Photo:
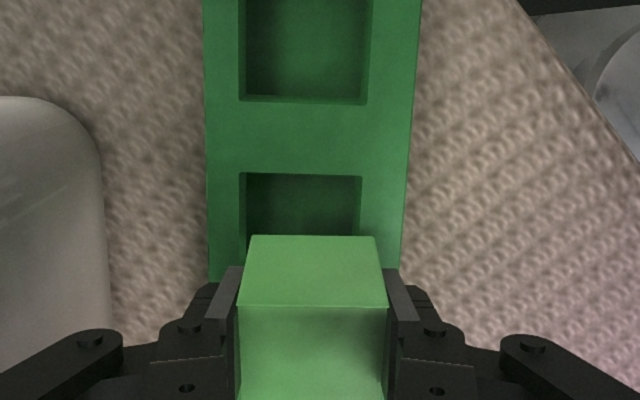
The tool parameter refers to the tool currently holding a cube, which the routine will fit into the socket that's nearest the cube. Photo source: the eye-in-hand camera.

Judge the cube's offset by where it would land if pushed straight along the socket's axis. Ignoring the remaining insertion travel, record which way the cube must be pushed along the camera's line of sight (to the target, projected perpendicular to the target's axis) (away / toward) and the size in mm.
Toward, 14 mm
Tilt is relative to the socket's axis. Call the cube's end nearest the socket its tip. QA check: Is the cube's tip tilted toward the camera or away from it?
The tip is tilted 7.5° toward the camera.
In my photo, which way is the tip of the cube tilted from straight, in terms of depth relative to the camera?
Toward the camera
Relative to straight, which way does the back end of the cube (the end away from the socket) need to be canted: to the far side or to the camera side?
Camera side
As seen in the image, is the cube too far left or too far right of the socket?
Too far right
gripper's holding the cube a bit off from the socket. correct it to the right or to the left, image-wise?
to the left
